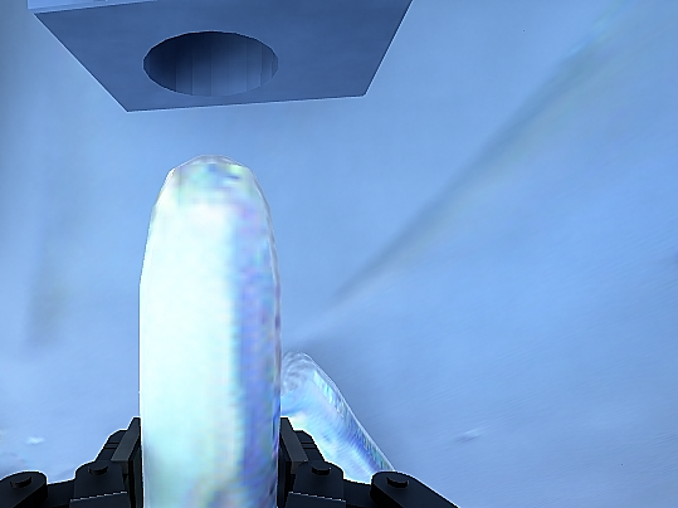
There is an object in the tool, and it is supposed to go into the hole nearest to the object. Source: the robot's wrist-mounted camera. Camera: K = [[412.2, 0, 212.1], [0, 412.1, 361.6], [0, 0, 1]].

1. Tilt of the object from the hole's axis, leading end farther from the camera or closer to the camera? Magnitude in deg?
0.7° farther
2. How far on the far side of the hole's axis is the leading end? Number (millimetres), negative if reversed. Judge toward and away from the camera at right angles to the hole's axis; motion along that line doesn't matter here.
-6.4
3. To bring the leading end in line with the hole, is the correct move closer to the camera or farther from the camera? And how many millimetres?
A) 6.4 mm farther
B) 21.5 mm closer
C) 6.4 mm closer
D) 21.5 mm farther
A
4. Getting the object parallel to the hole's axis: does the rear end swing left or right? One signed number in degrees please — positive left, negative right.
-0.3
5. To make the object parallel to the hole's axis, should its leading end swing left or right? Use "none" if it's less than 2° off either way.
none
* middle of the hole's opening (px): (211, 69)
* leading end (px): (211, 159)
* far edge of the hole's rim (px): (211, 96)
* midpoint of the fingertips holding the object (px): (210, 447)
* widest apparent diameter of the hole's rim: 134 px
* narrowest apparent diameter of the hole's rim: 65 px
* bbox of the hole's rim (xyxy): [143, 31, 278, 96]
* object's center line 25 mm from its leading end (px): (211, 249)
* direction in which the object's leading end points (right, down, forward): [0.00, -0.98, -0.21]
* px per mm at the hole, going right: 3.4
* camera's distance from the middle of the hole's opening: 14.7 cm
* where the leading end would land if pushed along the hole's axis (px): (211, 58)
